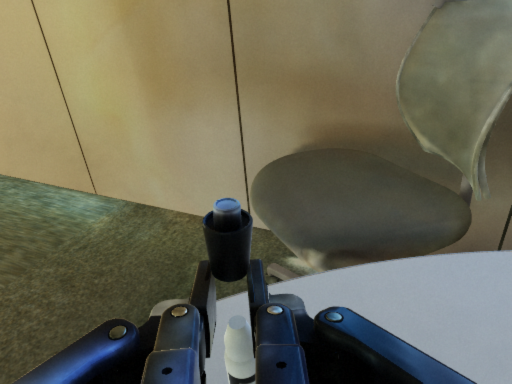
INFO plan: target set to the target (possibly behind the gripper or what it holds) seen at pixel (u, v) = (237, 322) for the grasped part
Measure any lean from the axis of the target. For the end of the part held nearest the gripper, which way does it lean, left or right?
right
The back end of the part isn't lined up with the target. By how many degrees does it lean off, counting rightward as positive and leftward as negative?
+4°
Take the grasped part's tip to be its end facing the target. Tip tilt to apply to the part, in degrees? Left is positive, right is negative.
-4°
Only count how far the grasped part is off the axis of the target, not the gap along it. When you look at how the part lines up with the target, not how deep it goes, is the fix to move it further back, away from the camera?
Yes
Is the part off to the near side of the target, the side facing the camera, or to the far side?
near
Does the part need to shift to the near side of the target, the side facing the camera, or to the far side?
far
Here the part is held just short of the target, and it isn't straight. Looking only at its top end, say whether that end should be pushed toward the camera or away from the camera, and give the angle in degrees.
Toward the camera, 2°
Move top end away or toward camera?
toward
